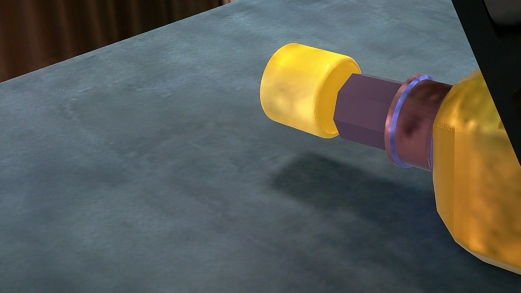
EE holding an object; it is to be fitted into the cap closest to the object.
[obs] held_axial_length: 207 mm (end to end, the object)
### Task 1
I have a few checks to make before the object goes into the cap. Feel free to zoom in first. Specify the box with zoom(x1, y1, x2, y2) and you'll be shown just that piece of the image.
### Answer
zoom(271, 0, 521, 250)
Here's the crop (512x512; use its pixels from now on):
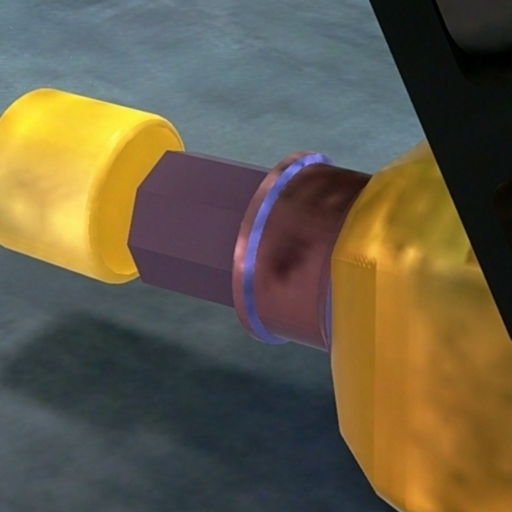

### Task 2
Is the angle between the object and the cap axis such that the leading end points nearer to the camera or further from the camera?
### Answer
Further

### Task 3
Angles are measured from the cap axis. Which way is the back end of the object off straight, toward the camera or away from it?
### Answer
Toward the camera, by 1.9°.

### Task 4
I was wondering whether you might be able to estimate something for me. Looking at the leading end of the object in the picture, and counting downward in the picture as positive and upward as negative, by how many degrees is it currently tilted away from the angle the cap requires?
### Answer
+1.6°

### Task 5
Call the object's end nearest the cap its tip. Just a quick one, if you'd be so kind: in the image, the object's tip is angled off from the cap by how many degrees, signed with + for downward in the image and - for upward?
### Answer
+1.6°

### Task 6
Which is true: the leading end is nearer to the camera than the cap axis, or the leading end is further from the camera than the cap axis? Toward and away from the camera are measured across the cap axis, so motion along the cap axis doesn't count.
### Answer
Further
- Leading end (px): (169, 216)
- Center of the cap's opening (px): (141, 201)
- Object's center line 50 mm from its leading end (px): (435, 287)
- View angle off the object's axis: 57.3°
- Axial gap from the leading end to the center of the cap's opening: 0.004 m
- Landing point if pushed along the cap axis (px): (147, 210)
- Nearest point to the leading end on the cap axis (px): (163, 207)
